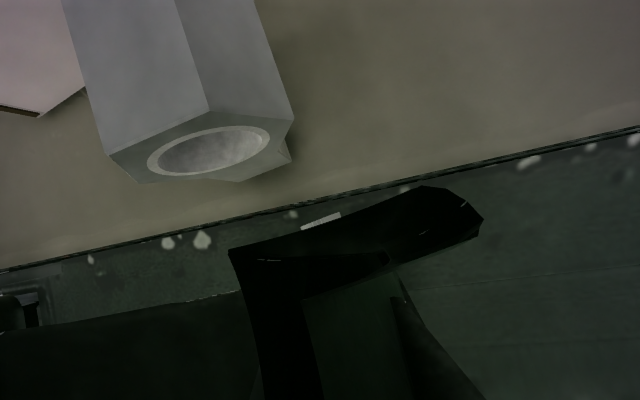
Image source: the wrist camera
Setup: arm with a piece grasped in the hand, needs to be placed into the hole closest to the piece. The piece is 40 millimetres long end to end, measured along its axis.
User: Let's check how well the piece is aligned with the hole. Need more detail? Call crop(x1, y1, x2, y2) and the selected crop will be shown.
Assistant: crop(150, 0, 510, 360)
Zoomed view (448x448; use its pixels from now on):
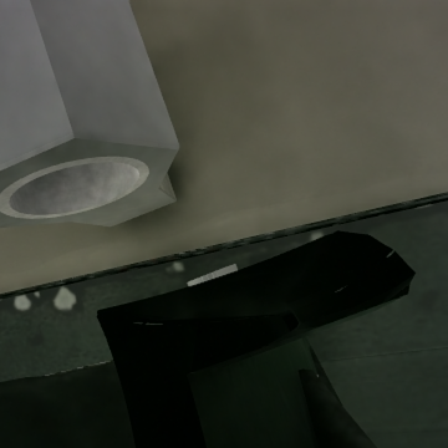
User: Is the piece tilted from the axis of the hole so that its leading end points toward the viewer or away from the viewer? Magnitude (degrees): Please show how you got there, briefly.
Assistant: If it were straight, the piece would be seen about 89° from end-on
It's seen about 89° from end-on
Its back end leans 89 - 89 = 0°
Answer: 0°
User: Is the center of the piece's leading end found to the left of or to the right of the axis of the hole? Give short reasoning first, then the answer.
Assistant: Leading end at (211, 273), hole at (78, 191)
Gap along the axis ≈ 23.0 mm
Pushed straight in, it lands at (178, 180)
Its miss has a component of 97.9 px to the right
Scale that way ≈ 4.76 px/mm
Offset = 97.9 / 4.76 = 20.6 mm
Answer: right
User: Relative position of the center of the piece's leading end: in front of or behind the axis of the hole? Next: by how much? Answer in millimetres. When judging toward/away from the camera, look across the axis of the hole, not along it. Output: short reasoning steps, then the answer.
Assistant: Leading end at (211, 273), hole at (78, 191)
Gap along the axis ≈ 23.0 mm
Pushed straight in, it lands at (178, 180)
Its miss has a component of 17.9 px away from the viewer
Scale that way ≈ 1.51 px/mm
Offset = 17.9 / 1.51 = 11.9 mm
Answer: 11.9 mm behind
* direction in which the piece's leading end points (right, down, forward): [-0.36, -0.93, 0.08]
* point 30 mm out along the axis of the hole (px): (127, 341)
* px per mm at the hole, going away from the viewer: 2.0
